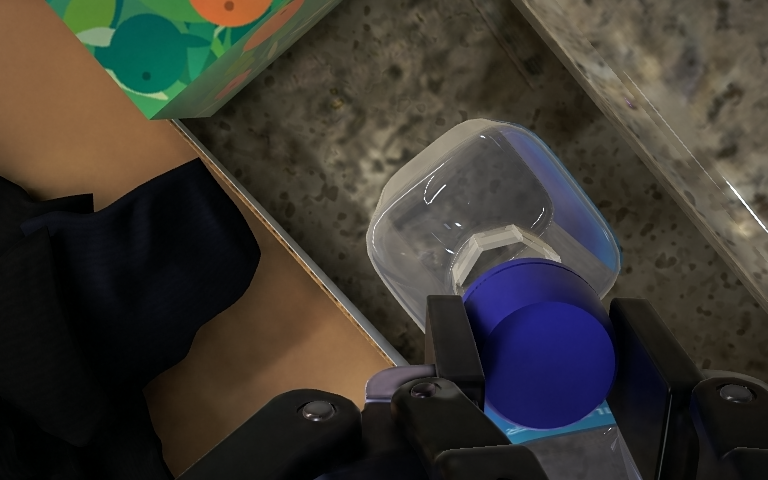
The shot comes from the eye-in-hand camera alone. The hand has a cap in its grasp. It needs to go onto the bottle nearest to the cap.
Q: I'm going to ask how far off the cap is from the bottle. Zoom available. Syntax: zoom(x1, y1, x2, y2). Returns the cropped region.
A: zoom(380, 170, 650, 440)
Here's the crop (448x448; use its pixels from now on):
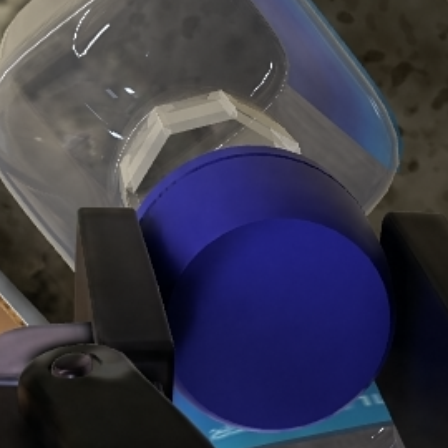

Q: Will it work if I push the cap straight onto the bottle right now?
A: Not yet. Tilt the cap's back end 2° to the left and 3° toward the top of the picture, pivoting on its leading end. Move the cap 1 mm to the left and 4 mm toward the top of the picture. Then guide it straight on.
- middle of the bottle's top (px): [220, 201]
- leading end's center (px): [245, 264]
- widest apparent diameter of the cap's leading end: 252 px
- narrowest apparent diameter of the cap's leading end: 234 px
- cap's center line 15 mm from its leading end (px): [267, 305]
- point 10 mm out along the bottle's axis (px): [229, 218]
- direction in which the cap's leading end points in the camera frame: [0.00, -0.22, 0.98]
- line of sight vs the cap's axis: 21°

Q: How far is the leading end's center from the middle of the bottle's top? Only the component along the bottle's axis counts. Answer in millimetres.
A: Unclear from nearly end-on: roughly 2 to 23 mm. A look from the side would help.
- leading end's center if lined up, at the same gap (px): [235, 230]
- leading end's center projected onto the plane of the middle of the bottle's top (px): [230, 233]
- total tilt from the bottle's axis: 4°
